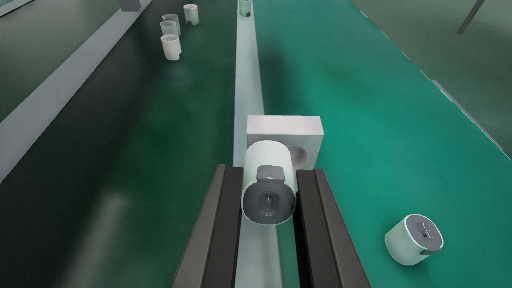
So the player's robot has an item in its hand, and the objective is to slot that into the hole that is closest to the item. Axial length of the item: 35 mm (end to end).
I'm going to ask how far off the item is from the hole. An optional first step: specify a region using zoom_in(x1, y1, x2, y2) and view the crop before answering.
zoom_in(170, 40, 380, 250)
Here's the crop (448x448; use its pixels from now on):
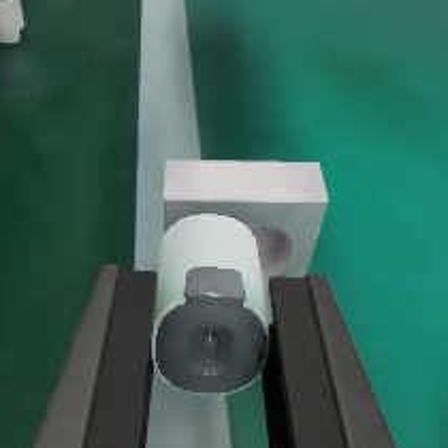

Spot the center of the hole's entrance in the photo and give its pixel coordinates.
(247, 255)

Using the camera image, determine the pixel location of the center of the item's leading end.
(207, 261)

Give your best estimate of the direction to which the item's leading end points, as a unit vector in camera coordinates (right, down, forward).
[0.03, -0.48, 0.88]

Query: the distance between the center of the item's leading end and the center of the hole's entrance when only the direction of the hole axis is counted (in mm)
15.0

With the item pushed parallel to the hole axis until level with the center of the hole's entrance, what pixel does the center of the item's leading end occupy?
(207, 222)

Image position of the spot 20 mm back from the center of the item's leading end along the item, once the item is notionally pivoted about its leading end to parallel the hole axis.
(208, 323)

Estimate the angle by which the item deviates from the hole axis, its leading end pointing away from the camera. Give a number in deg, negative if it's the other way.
+18.2

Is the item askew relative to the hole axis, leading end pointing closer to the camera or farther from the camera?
Farther

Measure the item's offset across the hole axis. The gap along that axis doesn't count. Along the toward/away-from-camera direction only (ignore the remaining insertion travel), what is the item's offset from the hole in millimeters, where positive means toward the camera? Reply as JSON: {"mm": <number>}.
{"mm": 16.7}

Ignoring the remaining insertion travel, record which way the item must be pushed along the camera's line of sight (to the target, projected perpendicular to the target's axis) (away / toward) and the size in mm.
Away, 16.7 mm

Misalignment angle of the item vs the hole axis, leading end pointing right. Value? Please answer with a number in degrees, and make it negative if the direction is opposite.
-1.3
